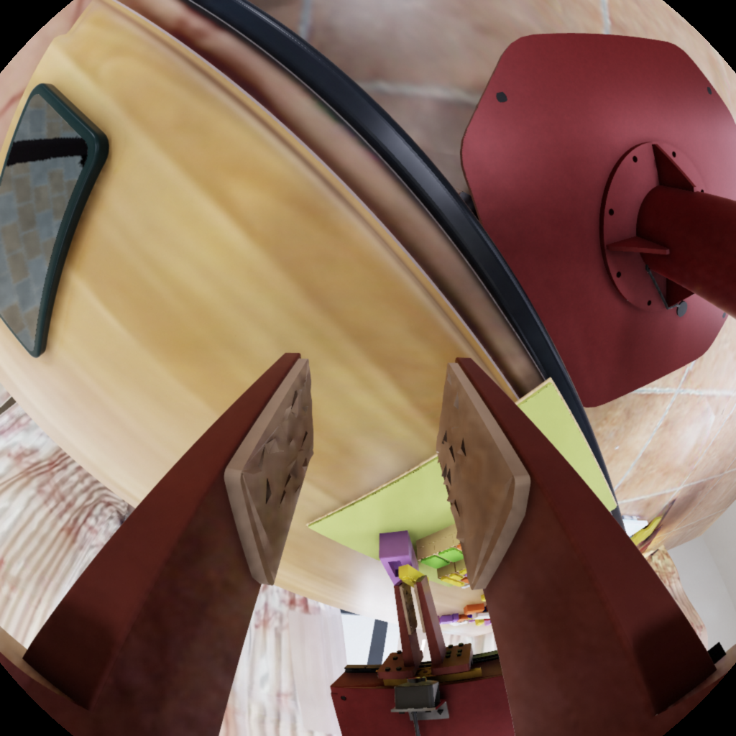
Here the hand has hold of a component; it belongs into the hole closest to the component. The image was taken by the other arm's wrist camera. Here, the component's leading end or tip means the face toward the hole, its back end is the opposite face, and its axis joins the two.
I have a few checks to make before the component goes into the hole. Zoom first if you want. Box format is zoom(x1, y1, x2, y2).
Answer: zoom(380, 530, 480, 630)
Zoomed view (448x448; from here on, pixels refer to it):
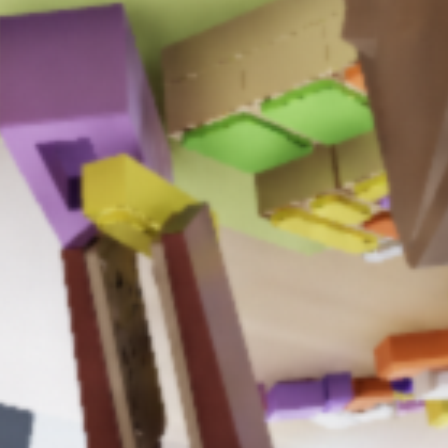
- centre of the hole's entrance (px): (78, 176)
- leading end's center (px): (152, 190)
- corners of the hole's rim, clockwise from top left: (33, 143), (88, 138), (118, 206), (68, 210)
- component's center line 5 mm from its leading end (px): (153, 216)
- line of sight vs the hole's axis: 68°
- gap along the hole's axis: 0.4 cm
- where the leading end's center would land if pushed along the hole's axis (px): (151, 172)
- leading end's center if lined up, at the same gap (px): (78, 195)
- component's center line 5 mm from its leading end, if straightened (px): (153, 216)
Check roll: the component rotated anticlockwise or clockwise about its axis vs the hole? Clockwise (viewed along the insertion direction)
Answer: anticlockwise
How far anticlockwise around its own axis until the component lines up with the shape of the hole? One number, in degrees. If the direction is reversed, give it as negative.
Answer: -22
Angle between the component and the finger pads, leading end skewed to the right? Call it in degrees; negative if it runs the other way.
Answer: 0
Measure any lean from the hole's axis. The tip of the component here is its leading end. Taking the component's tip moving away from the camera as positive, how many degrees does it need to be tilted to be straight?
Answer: -3°
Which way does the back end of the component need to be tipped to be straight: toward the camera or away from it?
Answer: The back end needs to be tipped away from the camera.
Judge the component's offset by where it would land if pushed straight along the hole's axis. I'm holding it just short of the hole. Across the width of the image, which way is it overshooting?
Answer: To the right.
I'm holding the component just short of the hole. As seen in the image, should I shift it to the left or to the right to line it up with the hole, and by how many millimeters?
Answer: To the left, 12 mm
